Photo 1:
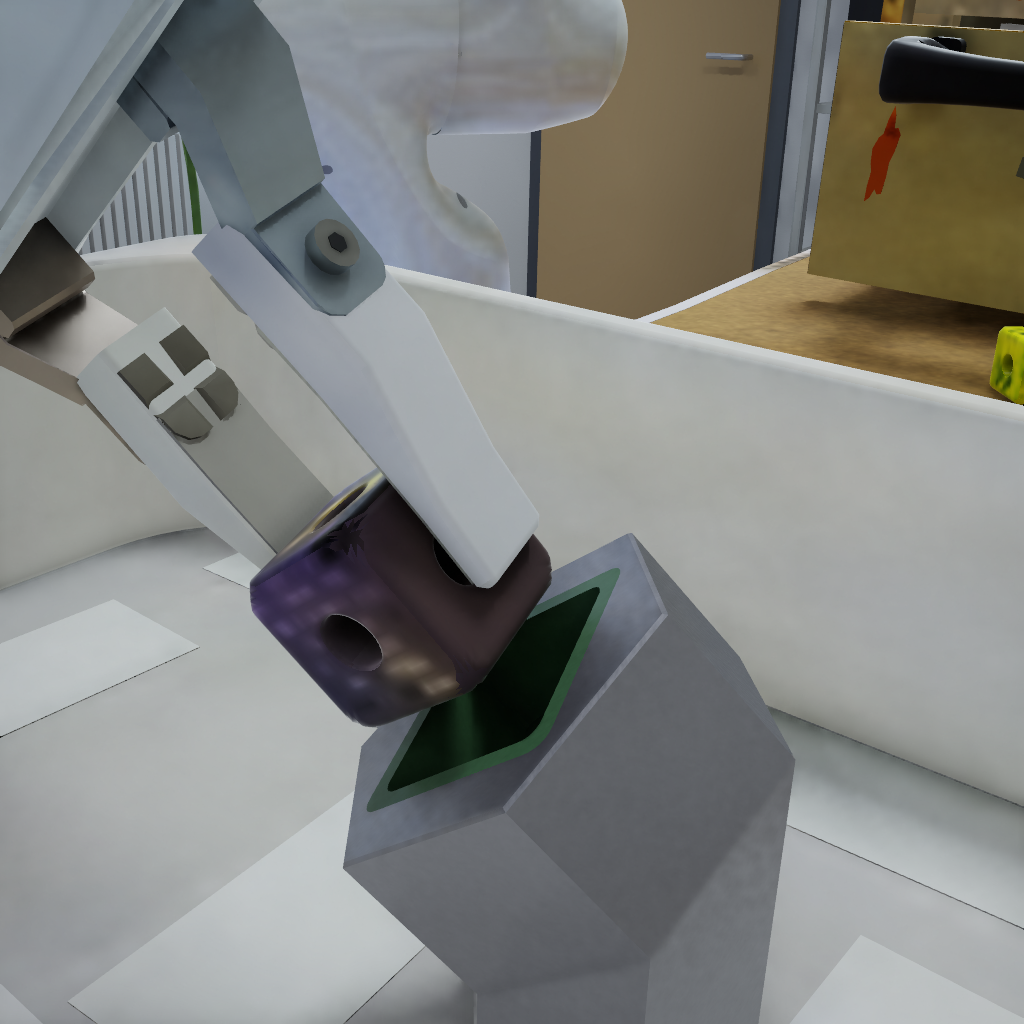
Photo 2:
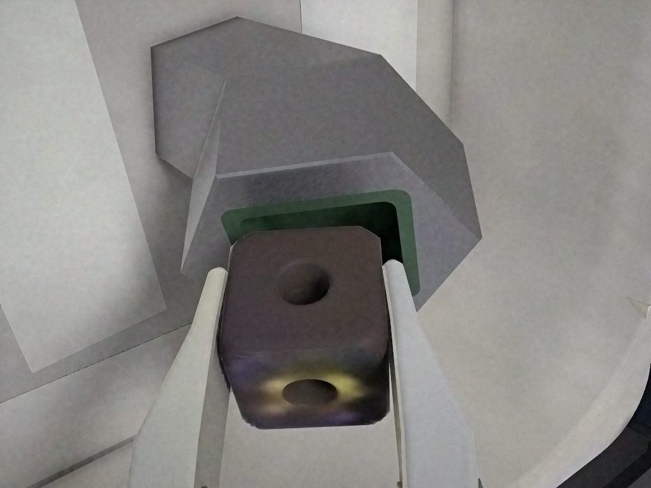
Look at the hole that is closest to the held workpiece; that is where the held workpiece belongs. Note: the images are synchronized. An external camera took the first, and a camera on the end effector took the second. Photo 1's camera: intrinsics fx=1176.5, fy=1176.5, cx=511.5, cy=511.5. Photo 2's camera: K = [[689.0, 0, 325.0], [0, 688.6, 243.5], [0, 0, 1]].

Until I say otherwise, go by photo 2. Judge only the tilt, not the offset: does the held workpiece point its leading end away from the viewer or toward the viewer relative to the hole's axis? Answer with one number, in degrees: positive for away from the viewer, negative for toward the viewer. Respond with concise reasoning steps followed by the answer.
If it were straight, the held workpiece would be seen about 54° from end-on
It's seen about 50° from end-on
Its tail end leans 54 - 50 = 4° toward the viewer, so its leading end points away from the viewer
Answer: 4

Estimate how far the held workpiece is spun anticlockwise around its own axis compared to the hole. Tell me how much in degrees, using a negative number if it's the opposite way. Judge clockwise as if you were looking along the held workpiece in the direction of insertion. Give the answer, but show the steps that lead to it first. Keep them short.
Across its leading end, its midline runs from (243, 274) to (379, 267)
Matched to the hole, that would run from (245, 278) to (378, 263)
So it's rolled about 5° clockwise
Answer: -5

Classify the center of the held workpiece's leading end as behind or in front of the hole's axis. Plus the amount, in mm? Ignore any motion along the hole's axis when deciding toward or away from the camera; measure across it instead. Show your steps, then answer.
Photo 2: leading end at (311, 271), hole at (327, 257)
Photo 1: leading end at (464, 653), hole at (494, 687)
Let g be the gap along the axis, d the offset away from photo 2's camera, and s the offset to the right in photo 2
s ≈ -4.2 mm
In photo 2 it looks 3.2 mm out along the axis: 0.8 g + 0.6 d + 0.01 s = 3.2
In photo 1 it looks 8.0 mm out along the axis: 0.94 g - 0.2 d - 0.29 s = 8.0
Solving: g = 6.5 mm, d = -3.3 mm
Answer: 3.3 mm in front

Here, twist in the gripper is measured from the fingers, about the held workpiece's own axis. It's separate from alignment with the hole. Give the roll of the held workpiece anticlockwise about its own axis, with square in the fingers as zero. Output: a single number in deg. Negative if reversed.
1

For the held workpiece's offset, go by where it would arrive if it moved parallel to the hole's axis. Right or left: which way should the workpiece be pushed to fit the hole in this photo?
It should be pushed to the right.

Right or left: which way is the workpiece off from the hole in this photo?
It's off to the left.
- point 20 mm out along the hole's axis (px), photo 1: (418, 608)
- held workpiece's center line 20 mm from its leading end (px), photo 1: (392, 570)
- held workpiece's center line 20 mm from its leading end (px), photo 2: (310, 338)
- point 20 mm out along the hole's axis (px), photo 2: (329, 324)
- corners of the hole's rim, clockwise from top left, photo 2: (236, 219), (395, 199), (406, 290), (271, 305)
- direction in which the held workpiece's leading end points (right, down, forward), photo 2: [-0.01, -0.74, 0.67]
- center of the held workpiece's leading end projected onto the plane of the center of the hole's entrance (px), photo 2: (310, 250)
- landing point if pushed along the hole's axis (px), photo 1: (488, 678)

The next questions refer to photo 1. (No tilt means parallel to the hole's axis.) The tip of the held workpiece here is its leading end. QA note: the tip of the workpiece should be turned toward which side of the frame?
Right

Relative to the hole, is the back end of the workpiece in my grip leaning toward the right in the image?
Yes
